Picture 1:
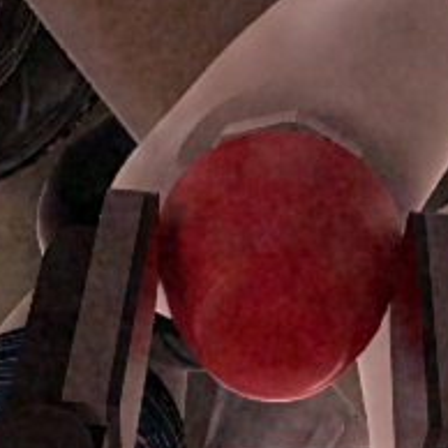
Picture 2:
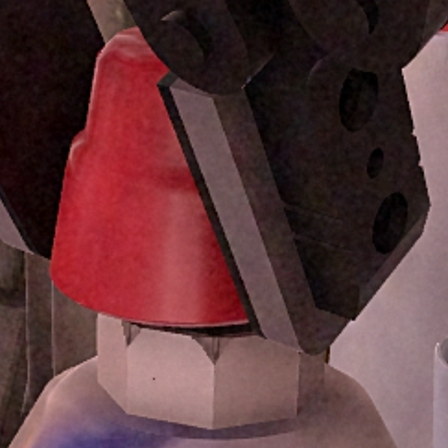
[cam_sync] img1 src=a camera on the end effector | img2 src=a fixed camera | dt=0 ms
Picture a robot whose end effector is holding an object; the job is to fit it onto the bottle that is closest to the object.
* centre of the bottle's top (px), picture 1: (280, 216)
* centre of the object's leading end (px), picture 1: (279, 249)
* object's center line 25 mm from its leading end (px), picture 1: (275, 320)
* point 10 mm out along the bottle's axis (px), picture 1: (278, 233)
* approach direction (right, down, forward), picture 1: [0.04, -0.23, 0.97]
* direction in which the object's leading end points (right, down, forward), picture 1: [0.03, -0.31, 0.95]
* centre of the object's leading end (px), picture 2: (197, 271)
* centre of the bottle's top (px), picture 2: (213, 299)
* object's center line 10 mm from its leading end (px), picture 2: (195, 192)
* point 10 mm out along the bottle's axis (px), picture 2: (216, 221)
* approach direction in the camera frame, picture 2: [-0.07, 0.92, 0.38]
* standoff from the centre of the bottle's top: 4.5 mm
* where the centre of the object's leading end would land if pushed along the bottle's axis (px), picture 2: (196, 306)
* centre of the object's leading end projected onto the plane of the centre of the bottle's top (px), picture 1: (280, 241)
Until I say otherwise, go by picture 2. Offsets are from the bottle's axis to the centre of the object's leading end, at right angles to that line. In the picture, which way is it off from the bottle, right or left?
left
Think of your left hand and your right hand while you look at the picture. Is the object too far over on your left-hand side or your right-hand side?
It's too far over on the left-hand side.
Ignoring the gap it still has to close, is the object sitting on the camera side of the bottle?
Yes
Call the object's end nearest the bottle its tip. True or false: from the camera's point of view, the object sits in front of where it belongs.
True
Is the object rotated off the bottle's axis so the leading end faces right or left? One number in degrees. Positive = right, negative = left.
3
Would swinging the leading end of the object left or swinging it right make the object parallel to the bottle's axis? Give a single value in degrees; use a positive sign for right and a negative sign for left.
-3
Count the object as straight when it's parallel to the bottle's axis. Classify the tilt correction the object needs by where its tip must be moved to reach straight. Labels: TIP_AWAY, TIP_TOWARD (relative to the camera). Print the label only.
TIP_TOWARD
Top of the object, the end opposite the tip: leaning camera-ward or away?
Camera-ward
